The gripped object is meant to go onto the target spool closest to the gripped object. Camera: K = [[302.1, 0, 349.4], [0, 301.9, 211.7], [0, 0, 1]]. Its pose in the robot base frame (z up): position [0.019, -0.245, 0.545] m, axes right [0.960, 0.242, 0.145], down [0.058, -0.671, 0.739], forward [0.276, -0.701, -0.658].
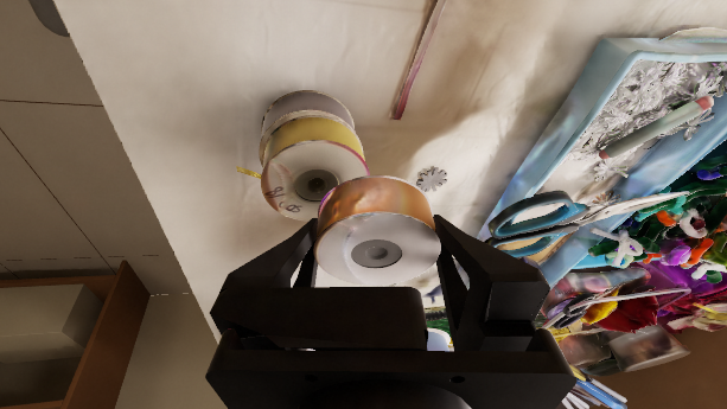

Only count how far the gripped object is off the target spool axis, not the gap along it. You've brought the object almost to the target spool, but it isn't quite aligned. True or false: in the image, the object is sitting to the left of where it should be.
False

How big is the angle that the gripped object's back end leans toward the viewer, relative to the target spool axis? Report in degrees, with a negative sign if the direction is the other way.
1

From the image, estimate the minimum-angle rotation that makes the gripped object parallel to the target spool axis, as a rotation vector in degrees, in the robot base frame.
[-2, 9, 0]

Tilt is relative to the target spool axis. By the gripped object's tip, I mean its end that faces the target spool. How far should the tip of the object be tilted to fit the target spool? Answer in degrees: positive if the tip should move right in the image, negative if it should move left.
-9°

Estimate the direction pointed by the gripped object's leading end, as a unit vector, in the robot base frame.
[0.15, 0.04, -0.99]

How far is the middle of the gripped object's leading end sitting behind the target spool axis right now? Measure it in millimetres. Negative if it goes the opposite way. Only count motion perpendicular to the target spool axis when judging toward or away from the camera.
10.6

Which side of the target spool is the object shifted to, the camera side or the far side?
The far side, 10.6 mm.

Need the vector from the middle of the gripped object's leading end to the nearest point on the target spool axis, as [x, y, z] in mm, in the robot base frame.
[-33.1, -1.2, 0.0]

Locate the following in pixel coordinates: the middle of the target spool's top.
(317, 186)

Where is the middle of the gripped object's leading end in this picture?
(374, 218)

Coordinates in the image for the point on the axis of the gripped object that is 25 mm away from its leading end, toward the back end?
(376, 252)

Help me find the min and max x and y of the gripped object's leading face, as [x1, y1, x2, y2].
[317, 175, 432, 250]

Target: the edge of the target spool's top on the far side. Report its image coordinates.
(326, 220)

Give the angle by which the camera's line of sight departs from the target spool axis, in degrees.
43°

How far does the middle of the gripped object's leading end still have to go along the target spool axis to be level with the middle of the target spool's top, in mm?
25.6 mm

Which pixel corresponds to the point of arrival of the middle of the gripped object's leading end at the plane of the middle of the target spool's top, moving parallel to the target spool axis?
(366, 189)

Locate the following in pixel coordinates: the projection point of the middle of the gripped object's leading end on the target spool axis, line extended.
(320, 216)
